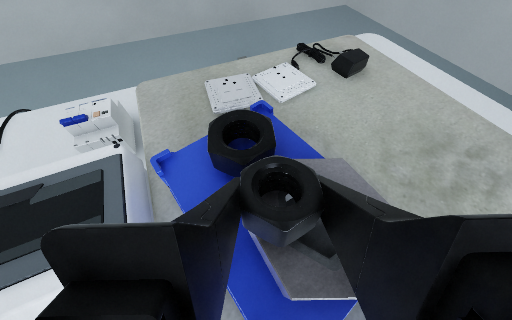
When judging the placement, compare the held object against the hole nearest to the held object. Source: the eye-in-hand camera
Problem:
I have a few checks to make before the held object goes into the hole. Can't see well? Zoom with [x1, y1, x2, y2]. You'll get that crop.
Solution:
[170, 30, 460, 320]
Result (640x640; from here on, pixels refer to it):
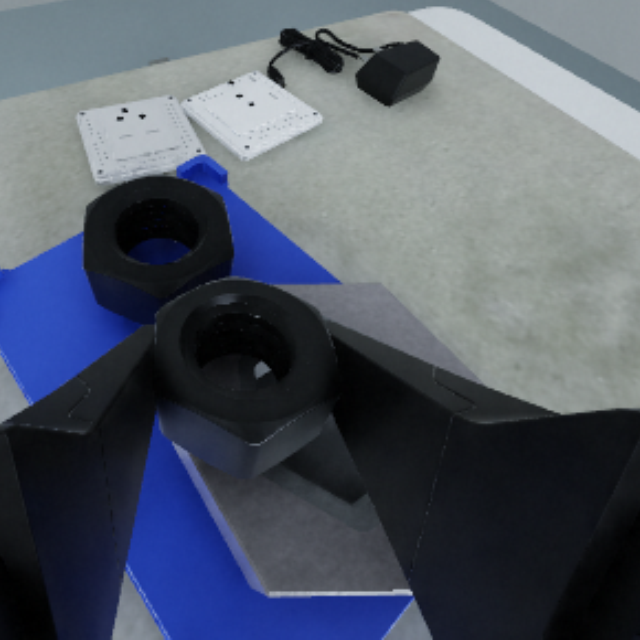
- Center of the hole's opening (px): (336, 407)
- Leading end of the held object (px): (235, 395)
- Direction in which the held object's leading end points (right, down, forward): [0.02, 0.67, 0.74]
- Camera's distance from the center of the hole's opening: 12.9 cm
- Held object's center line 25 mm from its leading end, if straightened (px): (246, 360)
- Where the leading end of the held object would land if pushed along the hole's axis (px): (234, 399)
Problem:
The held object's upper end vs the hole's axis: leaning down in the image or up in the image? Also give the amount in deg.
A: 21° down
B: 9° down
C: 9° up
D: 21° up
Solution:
C
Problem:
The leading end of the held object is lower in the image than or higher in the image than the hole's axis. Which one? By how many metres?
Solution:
Higher, 0.002 m
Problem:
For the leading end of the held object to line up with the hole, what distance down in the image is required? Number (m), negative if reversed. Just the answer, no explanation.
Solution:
+0.002
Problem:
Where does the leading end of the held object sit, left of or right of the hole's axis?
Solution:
Left
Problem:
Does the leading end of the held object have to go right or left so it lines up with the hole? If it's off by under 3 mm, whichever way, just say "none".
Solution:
Right
